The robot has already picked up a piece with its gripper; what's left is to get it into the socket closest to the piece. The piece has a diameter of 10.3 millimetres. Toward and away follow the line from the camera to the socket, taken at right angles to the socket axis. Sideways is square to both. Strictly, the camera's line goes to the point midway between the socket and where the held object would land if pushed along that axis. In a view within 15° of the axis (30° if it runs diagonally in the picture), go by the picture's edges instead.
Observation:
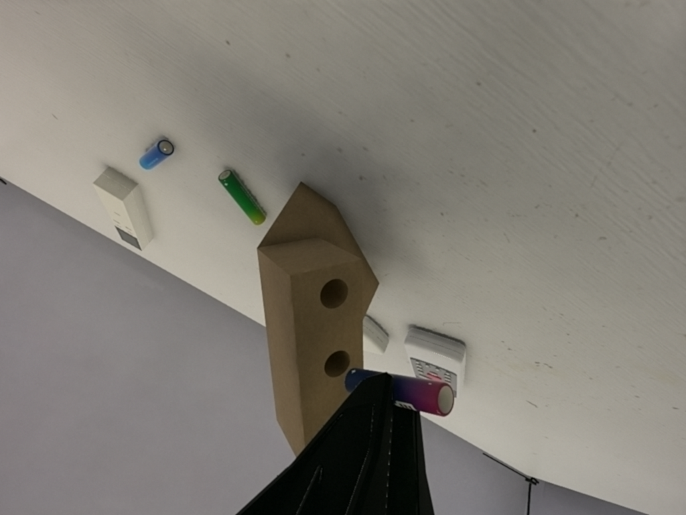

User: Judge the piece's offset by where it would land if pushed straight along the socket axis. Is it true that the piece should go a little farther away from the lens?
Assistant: Yes

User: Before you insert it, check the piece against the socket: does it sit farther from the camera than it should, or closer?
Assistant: Closer

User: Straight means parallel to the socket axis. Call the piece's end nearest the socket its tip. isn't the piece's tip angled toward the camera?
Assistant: no

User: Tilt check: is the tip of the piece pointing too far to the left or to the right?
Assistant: left

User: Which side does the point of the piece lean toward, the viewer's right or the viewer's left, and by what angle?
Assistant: The viewer's left, 23°

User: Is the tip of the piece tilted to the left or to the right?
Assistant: The tip is tilted to the left.
